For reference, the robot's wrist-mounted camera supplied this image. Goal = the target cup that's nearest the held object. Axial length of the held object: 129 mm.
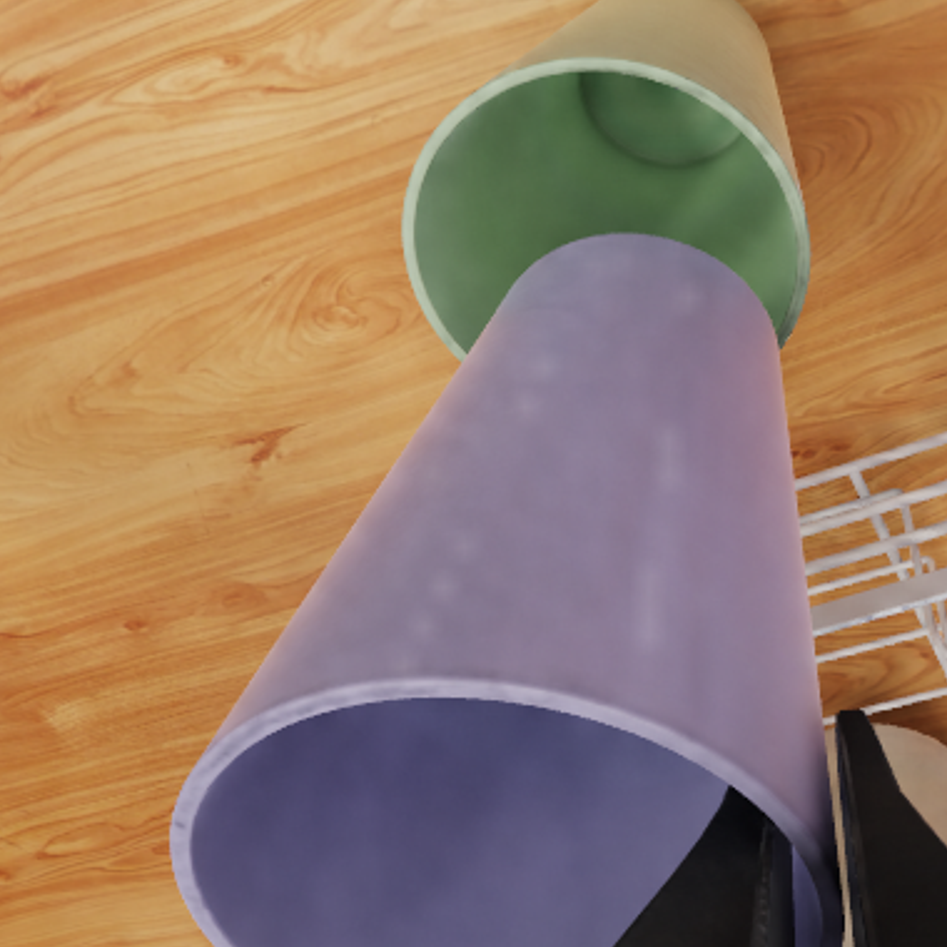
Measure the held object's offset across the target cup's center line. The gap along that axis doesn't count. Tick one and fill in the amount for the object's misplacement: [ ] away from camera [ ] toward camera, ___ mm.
Away from camera, 15.5 mm

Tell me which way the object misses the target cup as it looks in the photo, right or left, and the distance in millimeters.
Right, 12.9 millimeters

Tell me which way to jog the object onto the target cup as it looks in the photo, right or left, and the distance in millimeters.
Left, 12.9 millimeters

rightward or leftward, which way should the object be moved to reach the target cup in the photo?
leftward

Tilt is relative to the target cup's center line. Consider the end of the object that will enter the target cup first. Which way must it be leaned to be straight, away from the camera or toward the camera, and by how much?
Away from the camera, 5°
